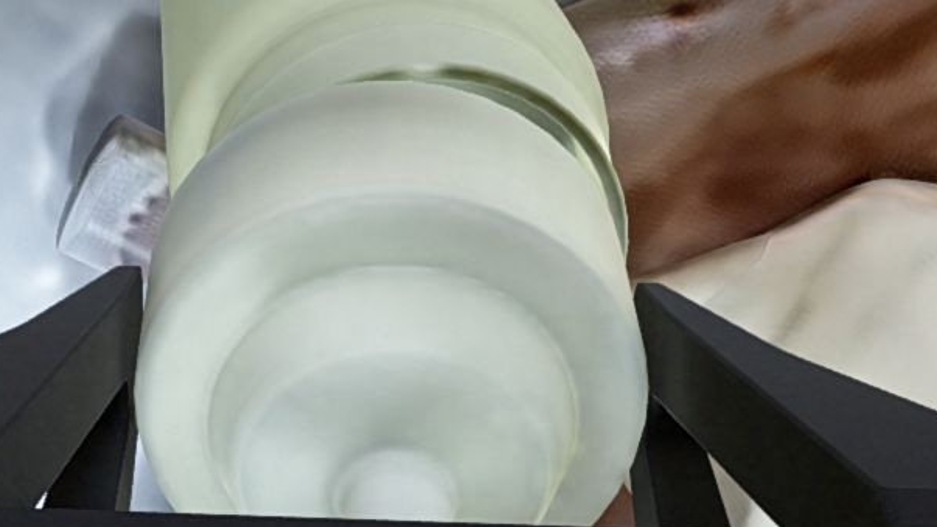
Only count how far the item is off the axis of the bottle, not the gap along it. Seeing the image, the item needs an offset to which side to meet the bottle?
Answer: The right
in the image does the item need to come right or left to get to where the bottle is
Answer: right
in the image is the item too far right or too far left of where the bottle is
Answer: too far left
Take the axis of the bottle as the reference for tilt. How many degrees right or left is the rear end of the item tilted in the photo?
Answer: 7° left.
